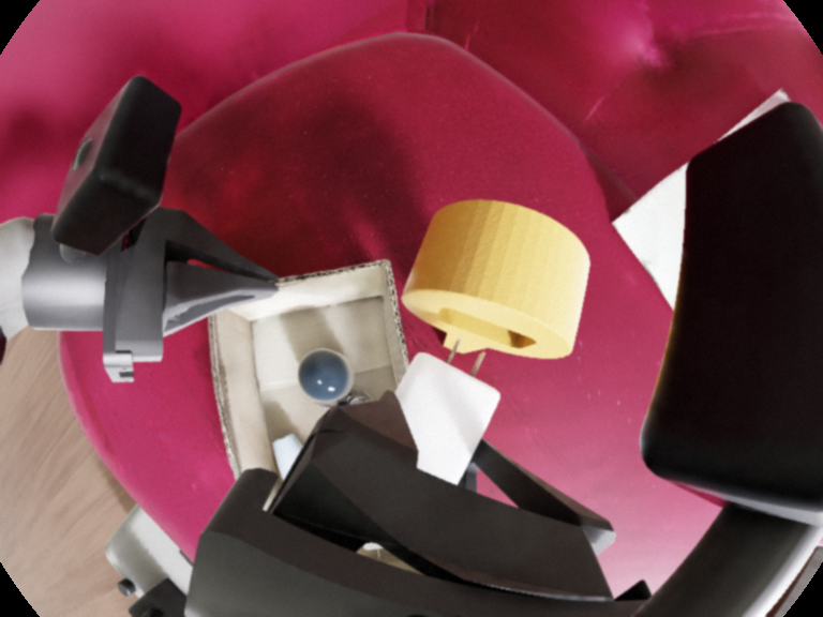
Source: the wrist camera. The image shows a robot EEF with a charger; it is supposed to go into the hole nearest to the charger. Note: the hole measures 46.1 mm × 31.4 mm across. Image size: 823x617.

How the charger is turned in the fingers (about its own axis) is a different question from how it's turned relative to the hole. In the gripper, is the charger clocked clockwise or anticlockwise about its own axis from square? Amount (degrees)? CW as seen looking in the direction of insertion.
12 degrees anticlockwise

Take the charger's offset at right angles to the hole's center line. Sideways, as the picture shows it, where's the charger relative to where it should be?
Too far left

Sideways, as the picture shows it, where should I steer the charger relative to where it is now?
Further right

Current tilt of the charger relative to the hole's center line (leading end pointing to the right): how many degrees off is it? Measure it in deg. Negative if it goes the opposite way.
7

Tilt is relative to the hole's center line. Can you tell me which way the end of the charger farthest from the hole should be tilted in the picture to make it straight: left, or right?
Right

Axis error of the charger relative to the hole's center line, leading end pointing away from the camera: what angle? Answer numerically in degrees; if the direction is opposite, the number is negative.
9

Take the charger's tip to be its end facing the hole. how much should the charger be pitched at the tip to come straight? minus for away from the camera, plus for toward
+9°

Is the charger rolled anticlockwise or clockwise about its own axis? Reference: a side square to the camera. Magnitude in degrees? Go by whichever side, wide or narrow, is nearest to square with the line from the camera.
7 degrees clockwise

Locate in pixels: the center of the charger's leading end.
[470, 346]

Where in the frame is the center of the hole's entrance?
[484, 329]

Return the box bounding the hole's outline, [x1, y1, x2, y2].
[435, 305, 541, 349]

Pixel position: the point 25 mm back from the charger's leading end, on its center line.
[446, 394]

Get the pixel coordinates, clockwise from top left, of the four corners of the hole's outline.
[442, 305], [541, 341], [517, 349], [435, 319]

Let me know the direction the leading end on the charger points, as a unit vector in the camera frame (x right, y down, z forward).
[0.47, -0.82, 0.34]

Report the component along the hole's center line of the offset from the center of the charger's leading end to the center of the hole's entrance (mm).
9.6

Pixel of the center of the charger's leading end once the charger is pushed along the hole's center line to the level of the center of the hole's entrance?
[477, 327]

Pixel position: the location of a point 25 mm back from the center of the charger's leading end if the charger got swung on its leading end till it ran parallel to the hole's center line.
[452, 398]

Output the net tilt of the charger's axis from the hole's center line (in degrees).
11

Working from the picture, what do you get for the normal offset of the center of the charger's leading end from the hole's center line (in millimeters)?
3.7
